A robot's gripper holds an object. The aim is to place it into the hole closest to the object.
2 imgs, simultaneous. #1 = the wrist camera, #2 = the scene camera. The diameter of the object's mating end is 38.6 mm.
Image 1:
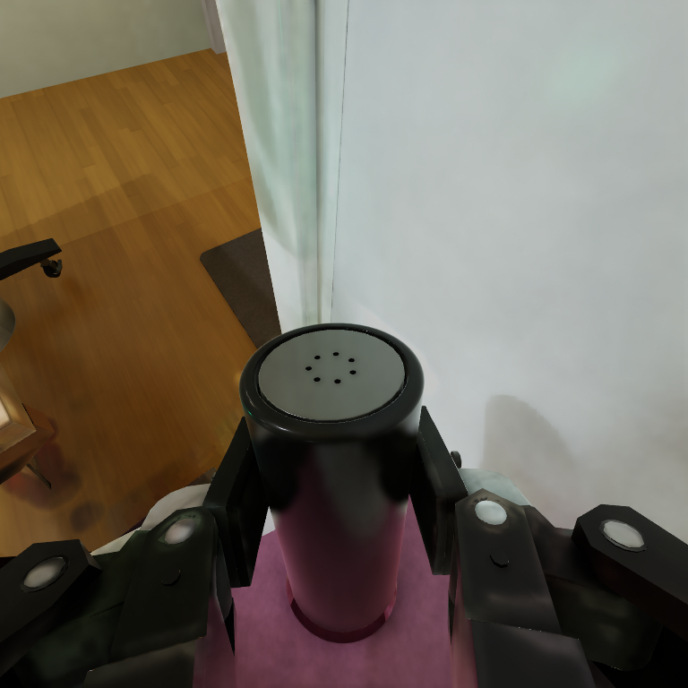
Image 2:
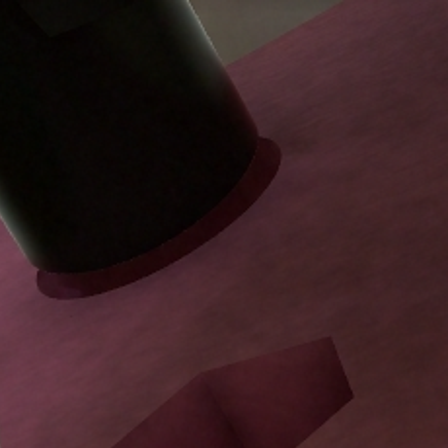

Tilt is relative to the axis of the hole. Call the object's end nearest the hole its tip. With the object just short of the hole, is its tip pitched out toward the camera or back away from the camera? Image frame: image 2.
Back away from the camera
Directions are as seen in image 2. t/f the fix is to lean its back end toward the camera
false
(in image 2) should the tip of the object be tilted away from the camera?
no
